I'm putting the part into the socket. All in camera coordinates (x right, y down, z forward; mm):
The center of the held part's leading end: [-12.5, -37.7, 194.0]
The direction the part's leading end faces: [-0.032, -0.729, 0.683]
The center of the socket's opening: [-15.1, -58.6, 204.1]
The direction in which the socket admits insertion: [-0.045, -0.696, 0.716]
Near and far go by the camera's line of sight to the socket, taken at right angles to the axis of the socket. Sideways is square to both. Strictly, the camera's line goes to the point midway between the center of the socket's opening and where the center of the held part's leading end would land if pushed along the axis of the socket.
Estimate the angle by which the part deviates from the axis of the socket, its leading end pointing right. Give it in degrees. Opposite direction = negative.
+1
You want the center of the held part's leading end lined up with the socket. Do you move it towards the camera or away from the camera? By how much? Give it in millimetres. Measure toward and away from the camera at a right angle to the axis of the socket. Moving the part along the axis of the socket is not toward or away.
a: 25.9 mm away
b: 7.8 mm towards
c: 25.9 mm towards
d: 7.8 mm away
b
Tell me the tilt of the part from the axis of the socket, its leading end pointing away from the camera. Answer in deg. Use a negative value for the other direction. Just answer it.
-3
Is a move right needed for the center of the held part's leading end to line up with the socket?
No
